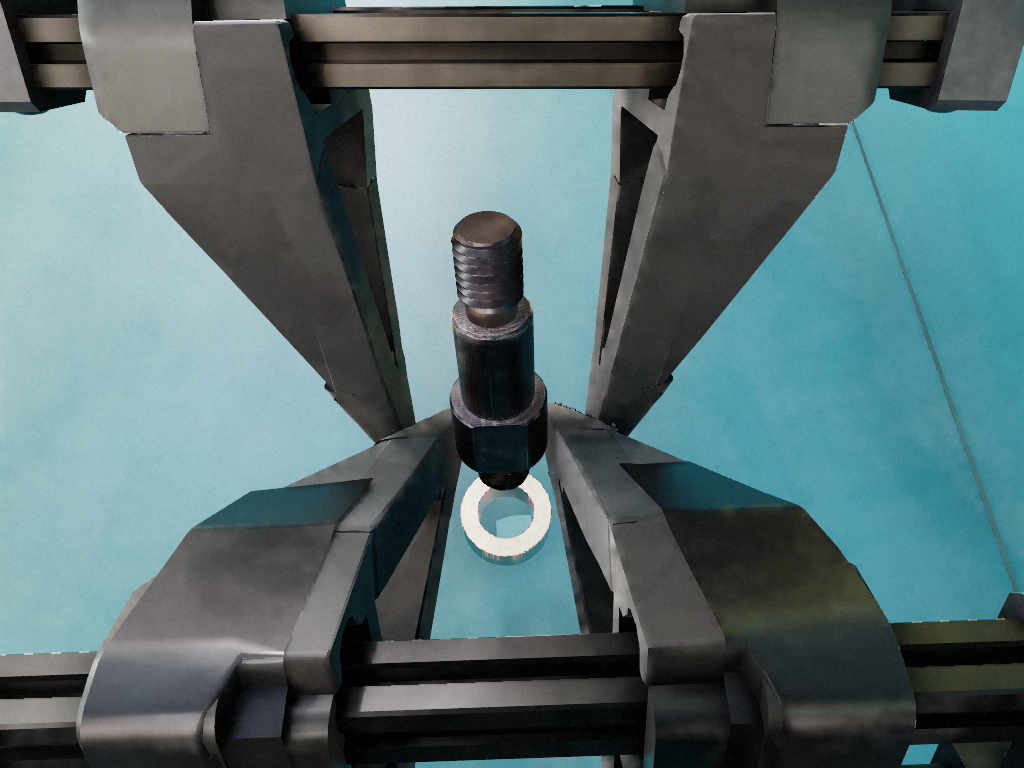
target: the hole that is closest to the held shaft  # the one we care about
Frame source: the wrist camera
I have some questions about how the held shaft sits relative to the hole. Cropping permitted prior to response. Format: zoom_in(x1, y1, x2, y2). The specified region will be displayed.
zoom_in(400, 330, 660, 590)
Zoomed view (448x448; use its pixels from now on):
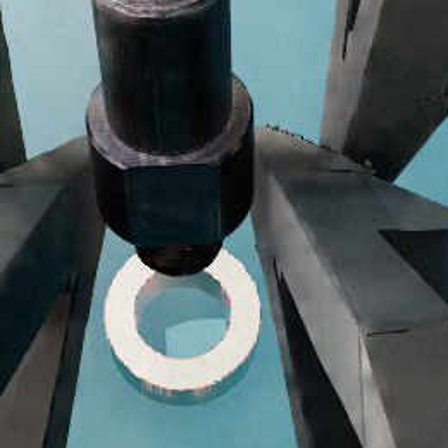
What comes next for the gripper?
Tilt the held shaft's rear end 16° toward the viewer, pivoting on its lower end. Move the held shaft 2.4 mm away from the viewer. Then slide it straight in.
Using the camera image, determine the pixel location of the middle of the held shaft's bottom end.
[177, 246]
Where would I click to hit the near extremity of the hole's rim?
[185, 359]
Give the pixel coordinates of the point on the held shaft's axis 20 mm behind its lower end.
[170, 146]
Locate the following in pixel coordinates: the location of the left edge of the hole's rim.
[134, 314]
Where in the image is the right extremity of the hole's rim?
[231, 308]
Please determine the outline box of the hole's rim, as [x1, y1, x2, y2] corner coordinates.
[134, 265, 230, 359]
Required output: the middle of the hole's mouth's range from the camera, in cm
20.0 cm
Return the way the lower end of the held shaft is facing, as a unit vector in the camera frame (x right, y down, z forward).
[0.04, 0.70, 0.72]
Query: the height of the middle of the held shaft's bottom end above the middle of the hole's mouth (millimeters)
34.3
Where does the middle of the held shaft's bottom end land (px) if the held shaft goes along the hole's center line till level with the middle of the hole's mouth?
[182, 326]
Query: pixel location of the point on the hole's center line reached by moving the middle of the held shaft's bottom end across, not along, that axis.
[178, 229]
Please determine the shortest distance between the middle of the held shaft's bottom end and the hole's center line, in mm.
2.4
